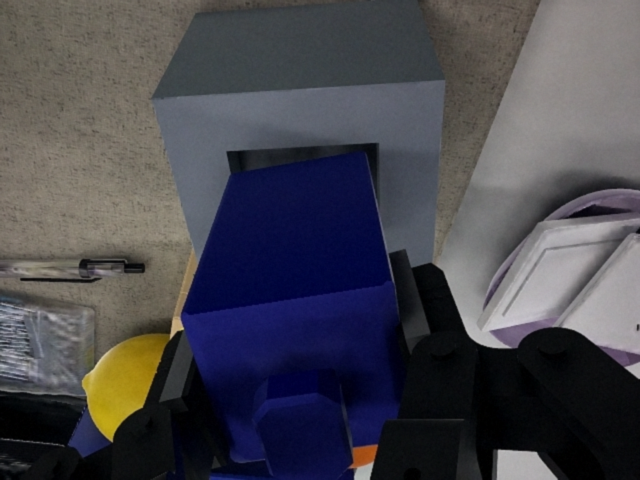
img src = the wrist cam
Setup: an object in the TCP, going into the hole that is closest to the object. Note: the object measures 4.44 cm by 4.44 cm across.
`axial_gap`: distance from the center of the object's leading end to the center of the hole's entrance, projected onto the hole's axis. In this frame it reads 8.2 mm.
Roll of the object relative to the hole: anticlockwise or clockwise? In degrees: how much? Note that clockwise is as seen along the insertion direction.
6.2° anticlockwise
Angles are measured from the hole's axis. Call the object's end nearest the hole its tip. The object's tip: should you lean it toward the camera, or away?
toward
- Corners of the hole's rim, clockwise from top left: [225, 150], [379, 141], [380, 258], [248, 264]
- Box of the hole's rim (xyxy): [225, 141, 380, 264]
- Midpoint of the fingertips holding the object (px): [308, 316]
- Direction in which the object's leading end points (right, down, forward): [0.00, -0.47, 0.88]
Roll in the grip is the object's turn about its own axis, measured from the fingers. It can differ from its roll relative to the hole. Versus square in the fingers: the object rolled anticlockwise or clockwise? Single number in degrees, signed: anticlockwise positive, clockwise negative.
-7.3
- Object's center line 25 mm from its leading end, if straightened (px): [307, 273]
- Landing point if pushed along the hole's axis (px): [310, 207]
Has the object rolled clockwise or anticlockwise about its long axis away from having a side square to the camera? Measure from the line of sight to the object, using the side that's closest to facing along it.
Anticlockwise
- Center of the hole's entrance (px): [308, 208]
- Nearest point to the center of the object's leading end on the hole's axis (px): [307, 223]
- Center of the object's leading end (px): [309, 222]
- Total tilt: 11.5°
